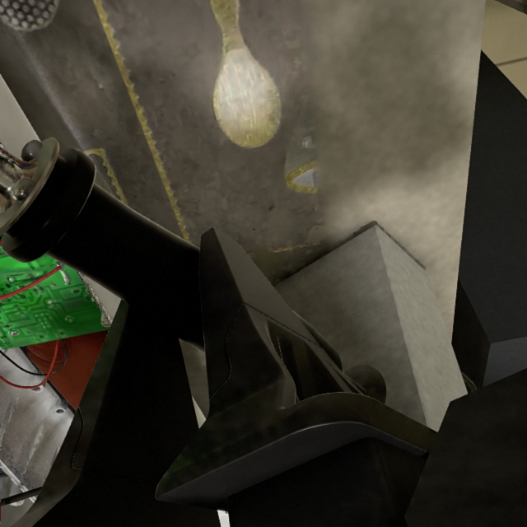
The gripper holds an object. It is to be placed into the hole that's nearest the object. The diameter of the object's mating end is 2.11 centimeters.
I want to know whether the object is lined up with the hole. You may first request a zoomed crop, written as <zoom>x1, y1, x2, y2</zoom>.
<zoom>250, 287, 490, 527</zoom>
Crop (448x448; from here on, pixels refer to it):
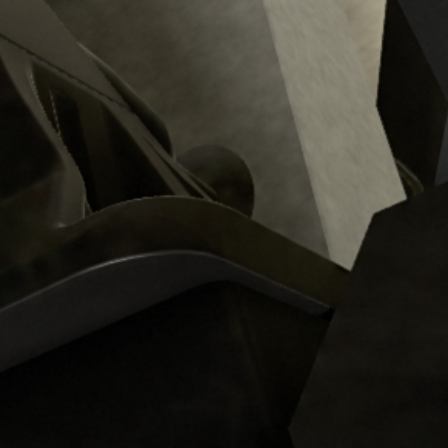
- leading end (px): (202, 205)
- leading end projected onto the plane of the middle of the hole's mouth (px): (253, 235)
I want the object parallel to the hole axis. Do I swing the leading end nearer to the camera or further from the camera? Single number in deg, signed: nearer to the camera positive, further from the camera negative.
3
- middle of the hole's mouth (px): (199, 205)
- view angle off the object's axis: 37°
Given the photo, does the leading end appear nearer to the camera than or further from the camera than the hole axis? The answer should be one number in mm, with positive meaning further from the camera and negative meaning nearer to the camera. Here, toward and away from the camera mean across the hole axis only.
-15.5
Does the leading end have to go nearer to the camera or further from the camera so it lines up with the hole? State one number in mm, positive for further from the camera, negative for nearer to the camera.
15.5
